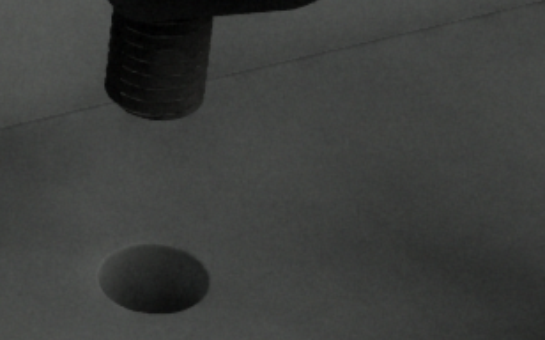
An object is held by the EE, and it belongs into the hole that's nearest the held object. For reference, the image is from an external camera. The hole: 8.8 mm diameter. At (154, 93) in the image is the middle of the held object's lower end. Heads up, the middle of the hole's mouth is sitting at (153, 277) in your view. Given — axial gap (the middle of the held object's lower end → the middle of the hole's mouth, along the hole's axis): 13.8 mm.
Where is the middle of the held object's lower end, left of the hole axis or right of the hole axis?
left

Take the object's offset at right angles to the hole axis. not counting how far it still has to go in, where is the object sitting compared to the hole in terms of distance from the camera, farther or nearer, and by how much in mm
farther, 6.7 mm

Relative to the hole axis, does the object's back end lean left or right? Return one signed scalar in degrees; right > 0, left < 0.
1

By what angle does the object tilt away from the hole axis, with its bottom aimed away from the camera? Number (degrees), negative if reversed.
-2
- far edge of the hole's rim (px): (156, 243)
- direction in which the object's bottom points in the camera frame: [-0.06, 0.81, 0.58]
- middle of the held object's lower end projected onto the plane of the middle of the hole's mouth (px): (143, 226)
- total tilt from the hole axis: 2°
